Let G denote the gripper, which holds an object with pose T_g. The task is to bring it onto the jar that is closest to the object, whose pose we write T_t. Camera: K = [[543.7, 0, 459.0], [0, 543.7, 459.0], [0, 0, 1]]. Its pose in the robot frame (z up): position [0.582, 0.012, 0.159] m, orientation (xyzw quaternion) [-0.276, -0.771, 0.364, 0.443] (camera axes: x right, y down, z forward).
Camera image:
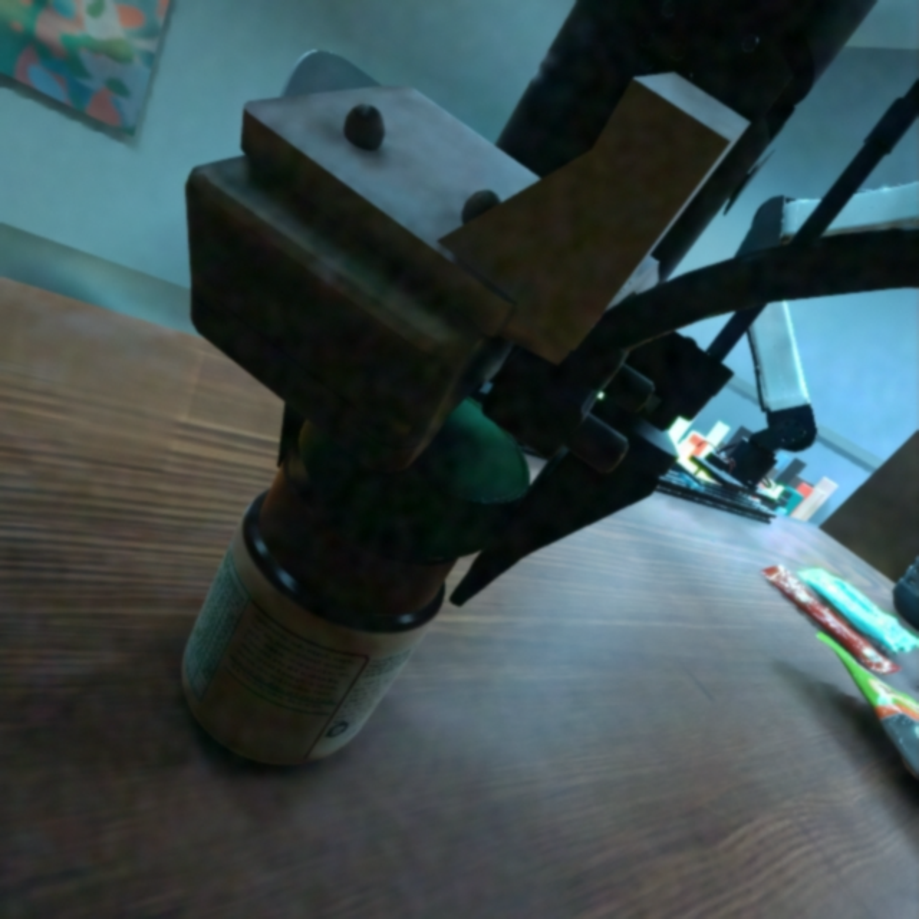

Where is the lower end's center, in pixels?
x=404, y=474

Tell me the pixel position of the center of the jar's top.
x=380, y=496

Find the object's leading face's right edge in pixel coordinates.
x=496, y=528

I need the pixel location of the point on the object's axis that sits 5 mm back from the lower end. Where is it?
x=412, y=462

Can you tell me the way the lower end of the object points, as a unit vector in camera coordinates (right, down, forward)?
[-0.49, 0.74, 0.46]

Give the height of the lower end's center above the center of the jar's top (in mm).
5.7 mm

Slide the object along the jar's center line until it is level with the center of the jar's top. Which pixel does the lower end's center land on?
x=396, y=488

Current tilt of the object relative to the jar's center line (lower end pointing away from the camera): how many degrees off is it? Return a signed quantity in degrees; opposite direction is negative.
8

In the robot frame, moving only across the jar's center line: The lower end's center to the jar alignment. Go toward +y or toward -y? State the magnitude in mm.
+y, 1.2 mm

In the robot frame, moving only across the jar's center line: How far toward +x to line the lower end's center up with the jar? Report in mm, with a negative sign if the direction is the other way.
10.1

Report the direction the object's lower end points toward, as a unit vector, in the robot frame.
[-0.11, -0.09, -0.99]

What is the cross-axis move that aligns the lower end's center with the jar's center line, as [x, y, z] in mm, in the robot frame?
[10.1, 1.2, 0.0]

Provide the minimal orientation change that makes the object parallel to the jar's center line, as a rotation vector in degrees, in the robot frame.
[5, -6, 0]

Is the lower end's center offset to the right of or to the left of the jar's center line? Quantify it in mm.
Right, 3.2 mm

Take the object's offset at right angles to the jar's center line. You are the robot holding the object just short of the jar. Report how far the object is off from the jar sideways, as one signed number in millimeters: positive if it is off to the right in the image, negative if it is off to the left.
+3.2 mm

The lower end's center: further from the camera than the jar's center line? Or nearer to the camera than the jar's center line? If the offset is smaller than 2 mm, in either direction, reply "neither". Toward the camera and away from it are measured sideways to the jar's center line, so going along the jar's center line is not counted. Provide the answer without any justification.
Further

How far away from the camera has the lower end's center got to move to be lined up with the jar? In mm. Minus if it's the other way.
-9.6
